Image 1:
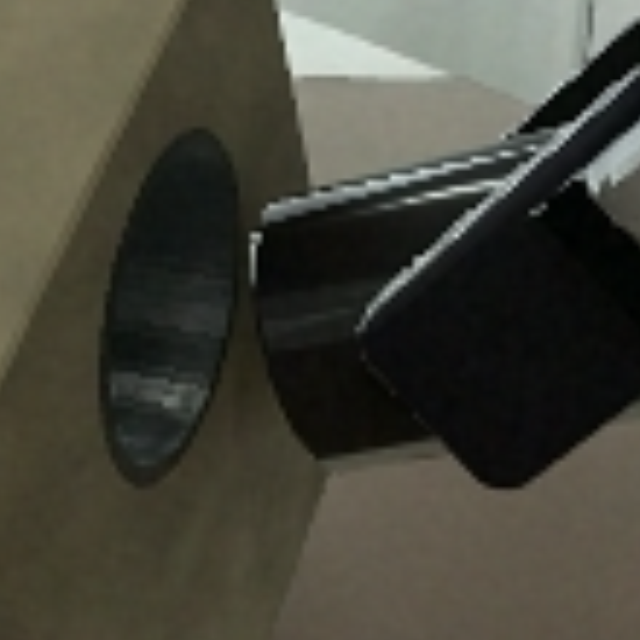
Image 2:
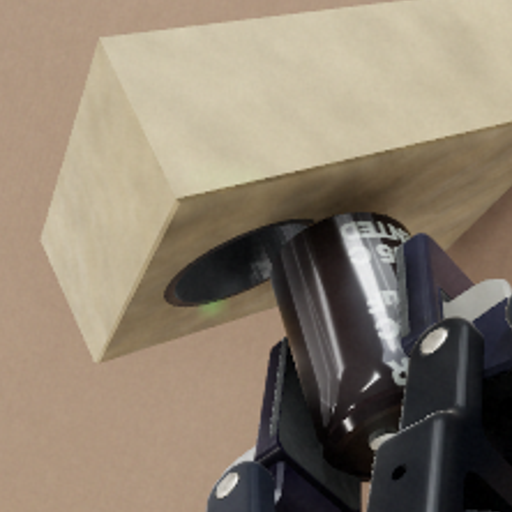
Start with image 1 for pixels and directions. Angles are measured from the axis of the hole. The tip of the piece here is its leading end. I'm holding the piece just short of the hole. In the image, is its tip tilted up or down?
Down
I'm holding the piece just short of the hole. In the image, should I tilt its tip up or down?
Up
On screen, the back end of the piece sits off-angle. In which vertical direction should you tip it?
Down
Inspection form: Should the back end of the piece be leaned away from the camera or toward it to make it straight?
The back end should be leaned 7° away from the camera.
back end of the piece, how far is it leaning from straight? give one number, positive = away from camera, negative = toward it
-7°
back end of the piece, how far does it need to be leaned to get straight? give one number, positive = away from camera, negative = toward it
+7°
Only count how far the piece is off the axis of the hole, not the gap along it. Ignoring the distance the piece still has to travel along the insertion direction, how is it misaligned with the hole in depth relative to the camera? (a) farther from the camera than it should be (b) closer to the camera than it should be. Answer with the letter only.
a
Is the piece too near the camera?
No
